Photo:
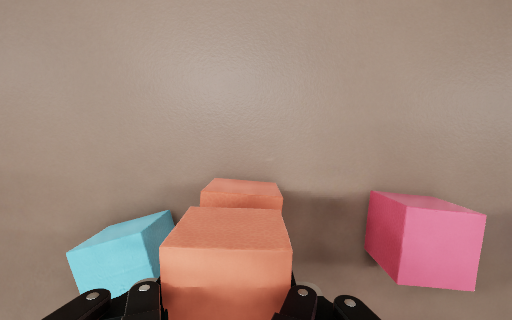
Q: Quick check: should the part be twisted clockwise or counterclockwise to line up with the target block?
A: clockwise
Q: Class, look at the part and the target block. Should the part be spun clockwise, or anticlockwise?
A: clockwise
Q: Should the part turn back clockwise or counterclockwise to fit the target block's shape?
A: clockwise
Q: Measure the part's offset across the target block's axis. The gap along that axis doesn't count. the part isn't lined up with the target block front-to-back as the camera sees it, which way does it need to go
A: forward, toward the camera
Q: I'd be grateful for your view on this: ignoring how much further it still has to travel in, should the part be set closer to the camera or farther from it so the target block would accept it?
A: closer
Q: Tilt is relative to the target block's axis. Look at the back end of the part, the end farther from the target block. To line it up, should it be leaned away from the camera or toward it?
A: Toward it
